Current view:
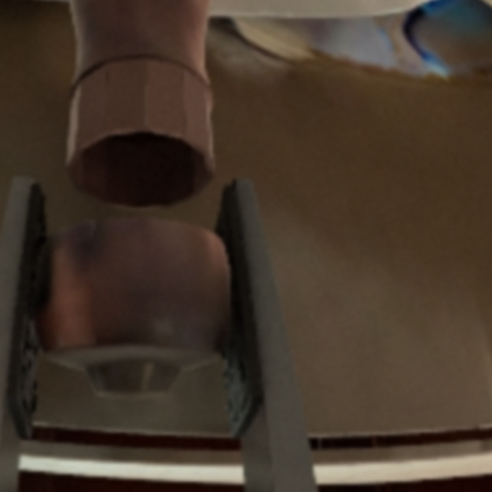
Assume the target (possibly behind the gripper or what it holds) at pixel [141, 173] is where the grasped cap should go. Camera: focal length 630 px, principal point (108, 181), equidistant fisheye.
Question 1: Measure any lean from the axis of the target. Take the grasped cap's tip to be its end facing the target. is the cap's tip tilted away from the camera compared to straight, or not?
no

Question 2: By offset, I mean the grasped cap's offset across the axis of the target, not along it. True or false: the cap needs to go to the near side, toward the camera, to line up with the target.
False

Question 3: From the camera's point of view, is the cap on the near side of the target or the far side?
The near side.

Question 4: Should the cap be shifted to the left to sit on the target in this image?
No
